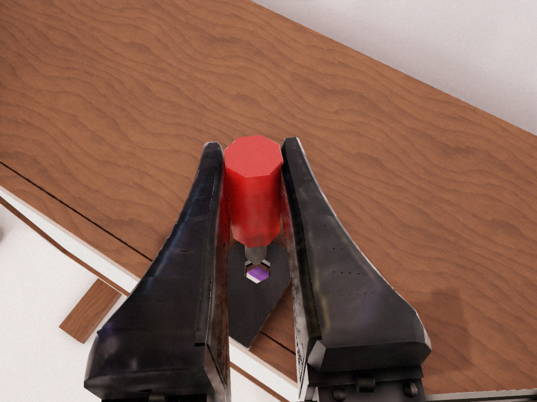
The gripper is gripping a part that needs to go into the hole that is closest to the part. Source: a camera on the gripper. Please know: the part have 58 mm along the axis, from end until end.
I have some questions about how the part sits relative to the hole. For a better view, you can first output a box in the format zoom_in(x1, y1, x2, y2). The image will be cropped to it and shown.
zoom_in(210, 210, 310, 310)
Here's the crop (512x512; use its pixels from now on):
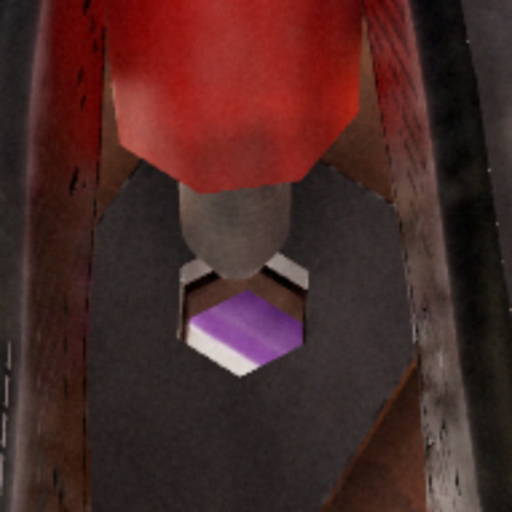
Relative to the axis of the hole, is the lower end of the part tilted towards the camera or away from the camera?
Towards
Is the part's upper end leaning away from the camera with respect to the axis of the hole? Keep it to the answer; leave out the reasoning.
Yes
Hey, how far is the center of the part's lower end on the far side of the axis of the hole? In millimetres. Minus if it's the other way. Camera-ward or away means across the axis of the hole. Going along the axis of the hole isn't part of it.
+3.1
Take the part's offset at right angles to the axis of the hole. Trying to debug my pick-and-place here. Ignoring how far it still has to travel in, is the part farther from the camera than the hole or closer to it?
Farther
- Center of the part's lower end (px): x=236, y=257
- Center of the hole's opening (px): x=243, y=304
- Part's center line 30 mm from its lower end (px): x=230, y=20
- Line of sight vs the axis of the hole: 16°
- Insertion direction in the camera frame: [-0.02, 0.42, 0.91]
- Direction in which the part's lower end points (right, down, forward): [-0.01, 0.62, 0.79]
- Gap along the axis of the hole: 2.0 mm
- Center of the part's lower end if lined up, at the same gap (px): x=243, y=297
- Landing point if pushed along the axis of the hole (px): x=236, y=265
